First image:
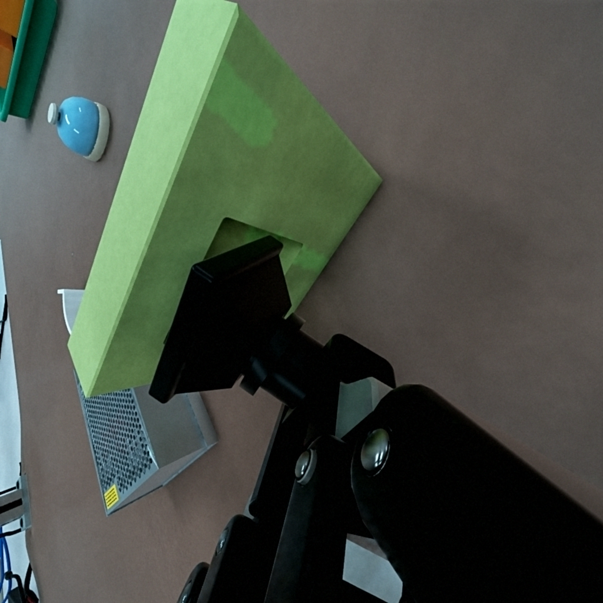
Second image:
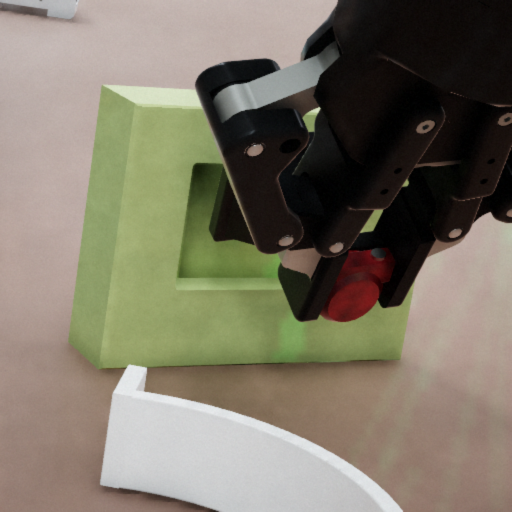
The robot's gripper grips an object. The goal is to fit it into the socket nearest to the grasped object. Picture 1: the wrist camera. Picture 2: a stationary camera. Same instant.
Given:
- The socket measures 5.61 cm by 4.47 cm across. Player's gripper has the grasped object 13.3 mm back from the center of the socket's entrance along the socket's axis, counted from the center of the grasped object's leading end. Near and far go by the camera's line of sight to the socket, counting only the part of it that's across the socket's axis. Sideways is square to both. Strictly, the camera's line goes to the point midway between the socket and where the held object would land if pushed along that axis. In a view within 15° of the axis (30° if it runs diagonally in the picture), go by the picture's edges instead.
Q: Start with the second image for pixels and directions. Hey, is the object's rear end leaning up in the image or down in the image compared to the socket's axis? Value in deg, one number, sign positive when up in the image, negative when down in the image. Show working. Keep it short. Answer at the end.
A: Leading end at (287, 176)
50 mm back along its center line: (346, 280)
If it were straight, that would be at (365, 219)
The difference has a component of 62.3 px down in the image
At about 3.2 px/mm, that's 62.3 / 3.2 = 19.5 mm
Its rear end leans asin(19.5 / 50) = 23° that way, so its leading end points up in the image
=> -23
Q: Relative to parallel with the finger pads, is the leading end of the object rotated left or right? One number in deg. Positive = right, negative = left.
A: 0
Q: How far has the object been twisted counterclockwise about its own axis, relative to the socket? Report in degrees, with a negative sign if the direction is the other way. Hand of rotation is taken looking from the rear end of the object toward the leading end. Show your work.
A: Across its leading end, its midline runs from (216, 185) to (356, 168)
Matched to the socket, that would run from (220, 174) to (352, 178)
So it's rolled about 10° counterclockwise
=> 10
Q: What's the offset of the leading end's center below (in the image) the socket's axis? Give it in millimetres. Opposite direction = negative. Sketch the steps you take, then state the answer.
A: Leading end at (287, 176), socket at (256, 228)
Gap along the axis ≈ 13.3 mm
Pushed straight in, it lands at (268, 166)
Its miss has a component of 59.4 px up in the image
Scale that way ≈ 2.93 px/mm
Offset = 59.4 / 2.93 = 20.3 mm
=> -20.3
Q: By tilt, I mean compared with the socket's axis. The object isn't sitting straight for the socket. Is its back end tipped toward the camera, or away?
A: Away
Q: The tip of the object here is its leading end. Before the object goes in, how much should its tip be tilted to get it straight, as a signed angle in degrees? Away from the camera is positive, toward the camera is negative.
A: +11°
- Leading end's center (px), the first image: (210, 309)
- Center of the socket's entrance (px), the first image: (238, 290)
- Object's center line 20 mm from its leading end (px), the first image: (259, 345)
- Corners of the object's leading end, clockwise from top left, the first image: (189, 262), (269, 232), (220, 332), (145, 394)
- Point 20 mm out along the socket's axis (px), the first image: (266, 322)
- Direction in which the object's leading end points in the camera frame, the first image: [-0.82, -0.57, 0.06]
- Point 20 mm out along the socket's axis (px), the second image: (284, 245)
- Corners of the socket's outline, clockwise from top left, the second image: (193, 162), (336, 167), (315, 289), (174, 290)
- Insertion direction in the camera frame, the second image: [-0.47, -0.30, 0.83]
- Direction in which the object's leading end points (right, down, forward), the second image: [-0.36, -0.68, 0.63]
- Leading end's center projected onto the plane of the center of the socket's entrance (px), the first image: (192, 284)
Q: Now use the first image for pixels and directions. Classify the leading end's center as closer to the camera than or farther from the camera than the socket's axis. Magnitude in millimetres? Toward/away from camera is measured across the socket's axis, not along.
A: 18.3 mm closer
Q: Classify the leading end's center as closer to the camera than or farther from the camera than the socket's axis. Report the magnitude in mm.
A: 18.3 mm closer
